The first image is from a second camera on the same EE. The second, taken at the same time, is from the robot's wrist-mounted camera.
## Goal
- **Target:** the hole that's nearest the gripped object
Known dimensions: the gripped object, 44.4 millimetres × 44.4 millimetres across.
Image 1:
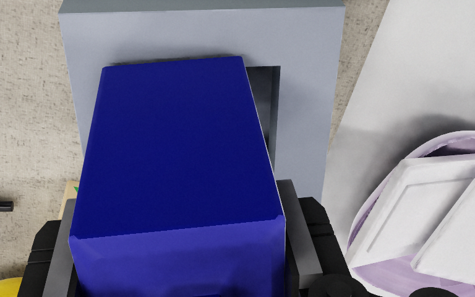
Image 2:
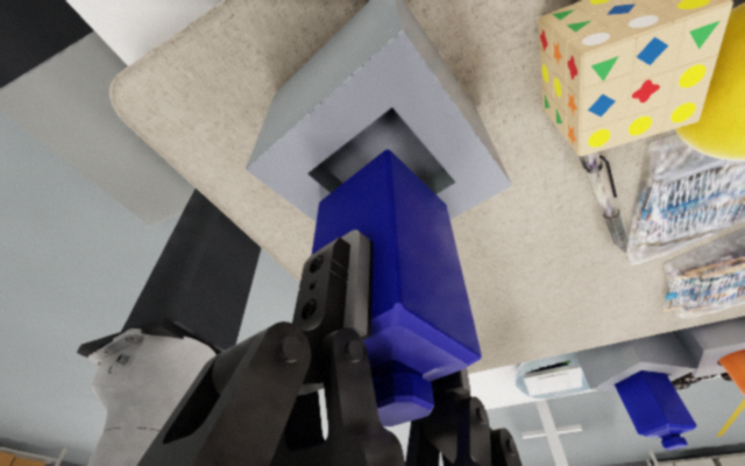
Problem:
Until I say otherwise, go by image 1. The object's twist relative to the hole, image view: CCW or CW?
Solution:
CCW

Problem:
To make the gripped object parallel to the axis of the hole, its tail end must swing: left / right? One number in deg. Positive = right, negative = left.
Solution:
-1

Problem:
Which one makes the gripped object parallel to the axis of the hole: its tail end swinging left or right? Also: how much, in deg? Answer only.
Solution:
Left, 1°

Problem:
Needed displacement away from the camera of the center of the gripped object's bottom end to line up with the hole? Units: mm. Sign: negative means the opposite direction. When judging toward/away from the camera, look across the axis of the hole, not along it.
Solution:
7.8

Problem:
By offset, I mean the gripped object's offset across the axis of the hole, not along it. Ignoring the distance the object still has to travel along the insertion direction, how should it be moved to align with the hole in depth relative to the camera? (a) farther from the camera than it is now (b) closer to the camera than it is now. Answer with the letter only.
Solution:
a
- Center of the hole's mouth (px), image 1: [207, 131]
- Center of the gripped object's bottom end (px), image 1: [179, 119]
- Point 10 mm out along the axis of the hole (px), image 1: [209, 147]
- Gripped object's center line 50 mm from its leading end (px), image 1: [183, 219]
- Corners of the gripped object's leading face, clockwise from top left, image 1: [100, 65], [242, 54], [246, 166], [122, 178]
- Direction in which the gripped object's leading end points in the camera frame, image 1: [-0.11, -0.56, 0.82]
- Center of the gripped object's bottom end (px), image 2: [383, 203]
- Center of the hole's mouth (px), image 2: [382, 177]
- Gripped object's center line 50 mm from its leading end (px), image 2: [387, 289]
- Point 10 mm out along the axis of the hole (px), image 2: [383, 191]
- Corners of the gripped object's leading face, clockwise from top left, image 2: [317, 202], [387, 146], [448, 205], [379, 247]
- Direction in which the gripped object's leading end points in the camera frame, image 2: [-0.01, -0.71, 0.70]
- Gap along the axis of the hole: 4.1 mm
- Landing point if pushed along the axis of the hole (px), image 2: [382, 198]
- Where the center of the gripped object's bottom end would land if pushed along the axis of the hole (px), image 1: [179, 113]
